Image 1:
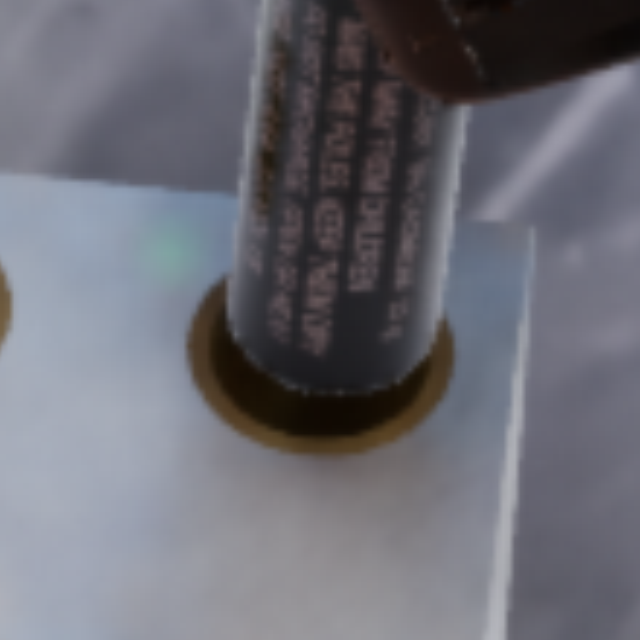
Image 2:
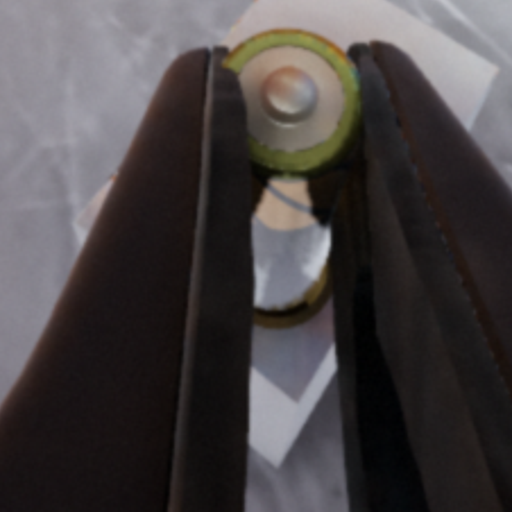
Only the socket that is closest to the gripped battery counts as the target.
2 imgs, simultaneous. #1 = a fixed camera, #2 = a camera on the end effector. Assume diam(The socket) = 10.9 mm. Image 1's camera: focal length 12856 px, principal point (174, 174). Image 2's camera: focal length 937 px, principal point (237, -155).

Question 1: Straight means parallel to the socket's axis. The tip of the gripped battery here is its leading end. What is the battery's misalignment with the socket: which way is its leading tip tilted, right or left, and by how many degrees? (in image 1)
Left, 3 degrees
